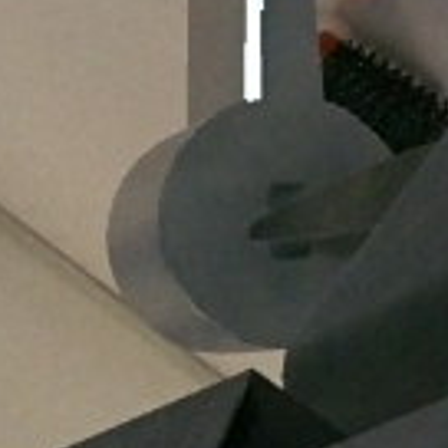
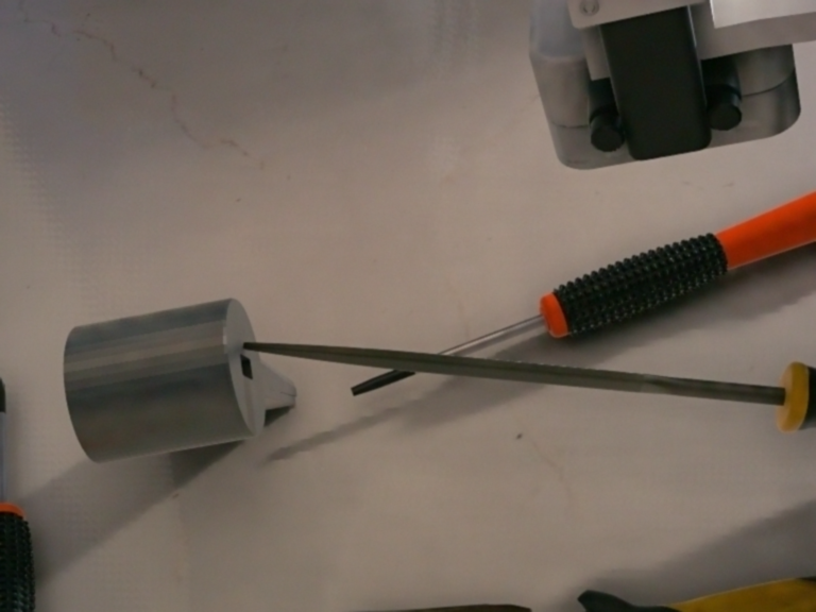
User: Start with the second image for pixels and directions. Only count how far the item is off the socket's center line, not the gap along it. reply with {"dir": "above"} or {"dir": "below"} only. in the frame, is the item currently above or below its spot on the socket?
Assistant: {"dir": "above"}
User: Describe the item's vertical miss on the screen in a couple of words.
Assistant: Too far up
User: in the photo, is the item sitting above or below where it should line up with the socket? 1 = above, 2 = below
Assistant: 1
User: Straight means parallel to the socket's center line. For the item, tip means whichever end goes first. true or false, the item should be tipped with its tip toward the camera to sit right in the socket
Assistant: false
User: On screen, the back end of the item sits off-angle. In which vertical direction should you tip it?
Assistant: Up
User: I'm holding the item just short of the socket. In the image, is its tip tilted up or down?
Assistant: Up
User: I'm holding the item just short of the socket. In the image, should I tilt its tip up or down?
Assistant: Down
